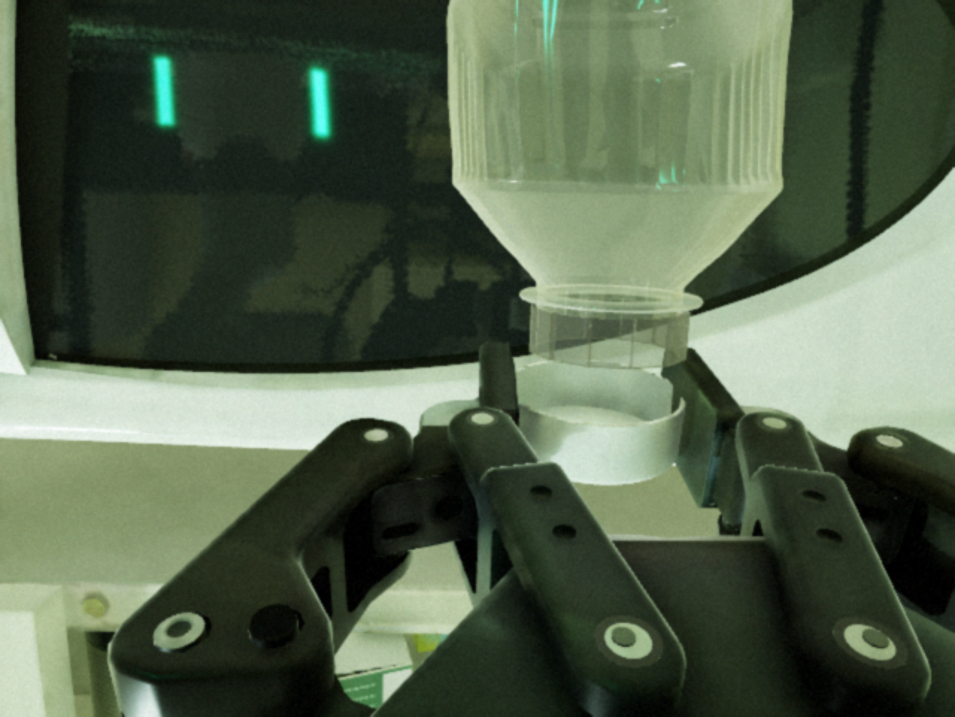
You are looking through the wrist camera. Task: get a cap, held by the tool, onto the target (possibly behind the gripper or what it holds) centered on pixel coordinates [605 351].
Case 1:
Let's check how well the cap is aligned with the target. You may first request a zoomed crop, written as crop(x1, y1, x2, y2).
crop(440, 260, 720, 540)
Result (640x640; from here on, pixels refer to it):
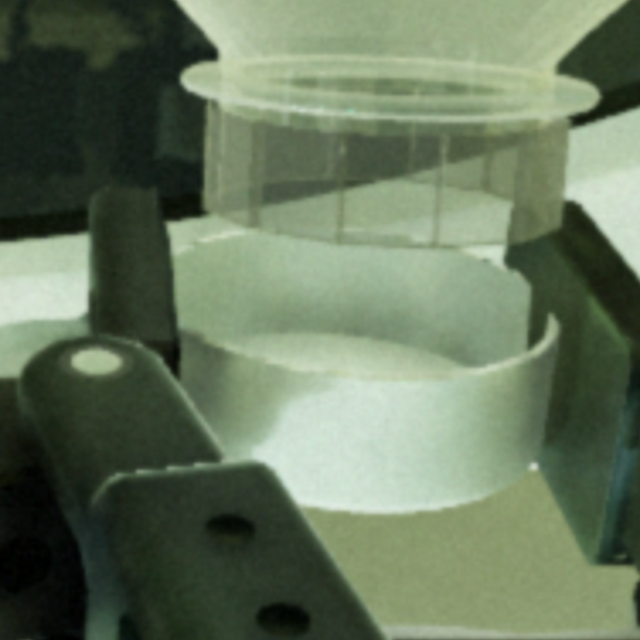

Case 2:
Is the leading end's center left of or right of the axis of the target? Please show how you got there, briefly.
Leading end at (351, 293), target at (377, 208)
Gap along the axis ≈ 8.6 mm
Pushed straight on, it lands at (356, 208)
Its miss has a component of 21.8 px left
Scale that way ≈ 10.36 px/mm
Offset = 21.8 / 10.36 = 2.1 mm
Answer: Left

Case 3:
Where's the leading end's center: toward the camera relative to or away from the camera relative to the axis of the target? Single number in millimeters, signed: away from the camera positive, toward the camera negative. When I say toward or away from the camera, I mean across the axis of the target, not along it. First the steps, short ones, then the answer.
Leading end at (351, 293), target at (377, 208)
Gap along the axis ≈ 8.6 mm
Pushed straight on, it lands at (356, 208)
Its miss has a component of 0.9 px toward the camera
Scale that way ≈ 2.01 px/mm
Offset = 0.9 / 2.01 = 0.4 mm
Answer: -0.4

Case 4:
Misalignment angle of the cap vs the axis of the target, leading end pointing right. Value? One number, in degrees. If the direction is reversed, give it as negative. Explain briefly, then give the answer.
Leading end at (351, 293)
10 mm back along its center line: (342, 384)
If it were straight, that would be at (345, 389)
The difference has a component of 3.6 px left
At about 10.05 px/mm, that's 3.6 / 10.05 = 0.4 mm
Its tail end leans asin(0.4 / 10) = 2° that way, so its leading end points right
Answer: 2

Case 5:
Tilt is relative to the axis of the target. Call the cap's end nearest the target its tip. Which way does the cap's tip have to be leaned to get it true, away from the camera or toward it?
Away

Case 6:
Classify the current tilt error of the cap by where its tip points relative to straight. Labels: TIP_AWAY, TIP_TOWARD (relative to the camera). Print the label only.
TIP_TOWARD

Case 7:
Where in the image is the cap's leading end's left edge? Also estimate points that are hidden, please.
(149, 273)

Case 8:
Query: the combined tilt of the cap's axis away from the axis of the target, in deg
7°
